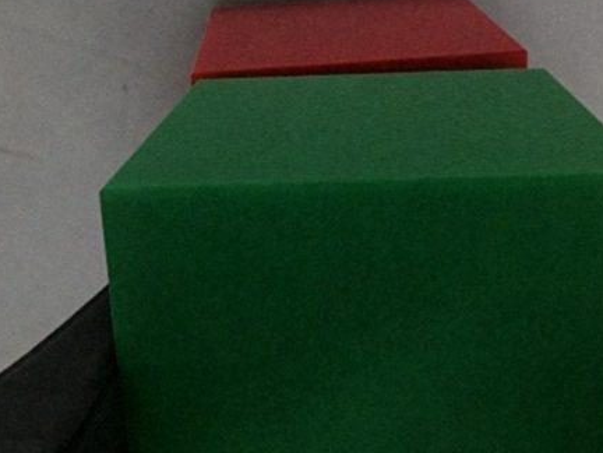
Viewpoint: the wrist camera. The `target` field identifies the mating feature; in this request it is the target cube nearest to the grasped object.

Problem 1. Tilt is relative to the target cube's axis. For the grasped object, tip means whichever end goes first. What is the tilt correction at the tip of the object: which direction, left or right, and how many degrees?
Left, 4°
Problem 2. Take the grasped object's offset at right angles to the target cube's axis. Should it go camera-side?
Yes.
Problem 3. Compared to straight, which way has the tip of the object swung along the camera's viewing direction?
Away from the camera
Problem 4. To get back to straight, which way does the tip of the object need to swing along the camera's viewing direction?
Toward the camera
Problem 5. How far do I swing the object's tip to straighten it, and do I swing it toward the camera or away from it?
5°, toward the camera
